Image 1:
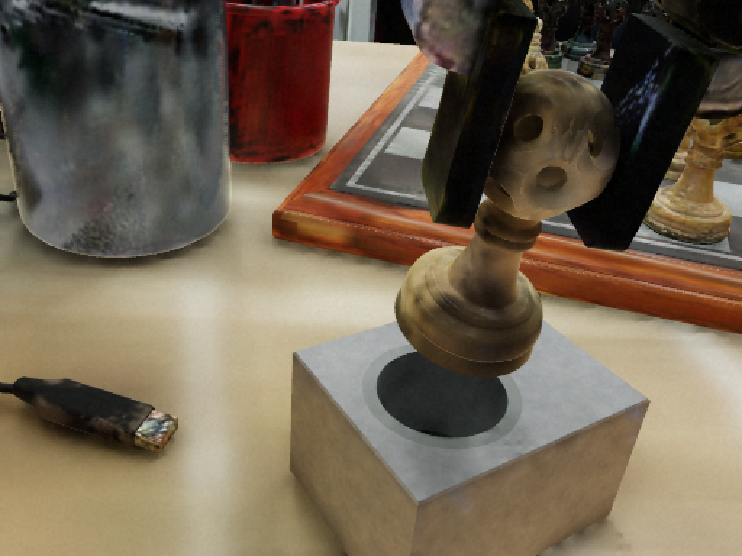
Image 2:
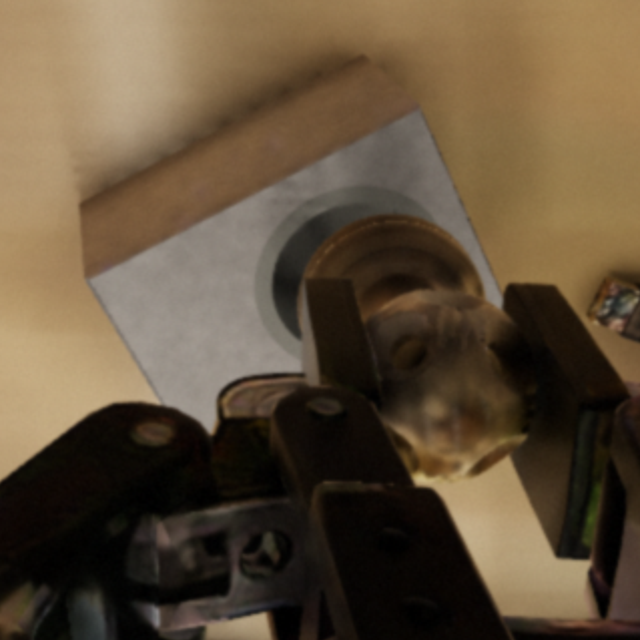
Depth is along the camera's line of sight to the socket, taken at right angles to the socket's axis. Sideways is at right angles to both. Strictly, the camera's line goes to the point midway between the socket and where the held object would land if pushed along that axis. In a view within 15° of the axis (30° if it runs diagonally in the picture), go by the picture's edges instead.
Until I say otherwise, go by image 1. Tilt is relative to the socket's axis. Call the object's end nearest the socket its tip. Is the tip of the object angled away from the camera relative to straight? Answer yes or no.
yes
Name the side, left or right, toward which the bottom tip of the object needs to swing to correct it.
right
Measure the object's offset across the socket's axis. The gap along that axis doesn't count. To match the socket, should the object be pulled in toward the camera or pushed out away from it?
Pushed out
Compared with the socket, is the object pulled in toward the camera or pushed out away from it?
Pulled in
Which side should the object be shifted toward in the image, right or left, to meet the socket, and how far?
Left, 2.3 mm
